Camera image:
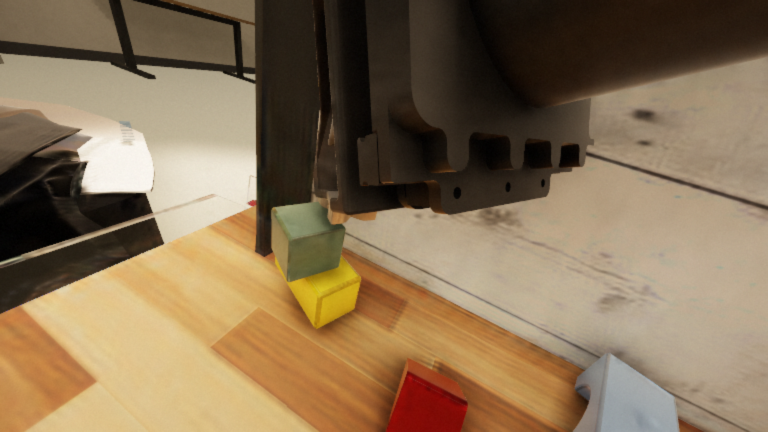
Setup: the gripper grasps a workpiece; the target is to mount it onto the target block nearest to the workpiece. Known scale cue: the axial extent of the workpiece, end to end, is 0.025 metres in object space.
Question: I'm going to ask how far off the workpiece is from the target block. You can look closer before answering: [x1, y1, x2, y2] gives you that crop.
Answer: [210, 50, 450, 290]
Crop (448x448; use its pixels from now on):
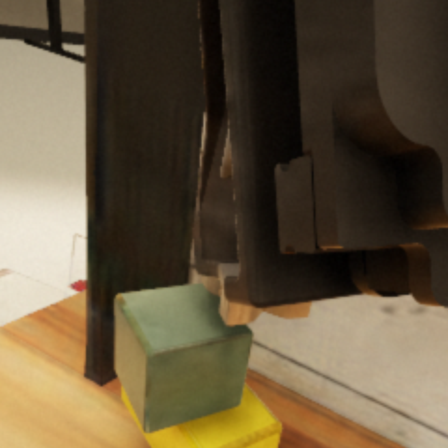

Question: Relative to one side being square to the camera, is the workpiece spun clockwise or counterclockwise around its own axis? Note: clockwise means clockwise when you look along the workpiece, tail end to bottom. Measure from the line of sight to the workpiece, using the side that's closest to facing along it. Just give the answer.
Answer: counterclockwise

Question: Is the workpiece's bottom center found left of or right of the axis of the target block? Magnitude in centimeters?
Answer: 1.90 cm right

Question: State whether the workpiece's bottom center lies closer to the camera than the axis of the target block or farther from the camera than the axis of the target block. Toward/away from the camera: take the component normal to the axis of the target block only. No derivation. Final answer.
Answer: farther

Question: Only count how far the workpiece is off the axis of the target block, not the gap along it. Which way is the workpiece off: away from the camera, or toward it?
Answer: away

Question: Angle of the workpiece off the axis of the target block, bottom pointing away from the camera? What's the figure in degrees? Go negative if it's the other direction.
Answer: 0

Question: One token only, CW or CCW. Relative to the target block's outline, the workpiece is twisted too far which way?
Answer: CW

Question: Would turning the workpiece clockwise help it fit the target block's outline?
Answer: No.

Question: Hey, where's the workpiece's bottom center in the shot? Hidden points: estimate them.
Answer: [253, 298]

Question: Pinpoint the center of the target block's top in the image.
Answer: [184, 312]

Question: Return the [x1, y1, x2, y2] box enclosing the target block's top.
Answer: [113, 280, 255, 354]

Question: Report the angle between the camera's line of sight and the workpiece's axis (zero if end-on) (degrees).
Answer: 59

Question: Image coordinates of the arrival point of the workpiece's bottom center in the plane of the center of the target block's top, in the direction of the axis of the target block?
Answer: [251, 310]

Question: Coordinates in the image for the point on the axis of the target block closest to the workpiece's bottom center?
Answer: [185, 299]
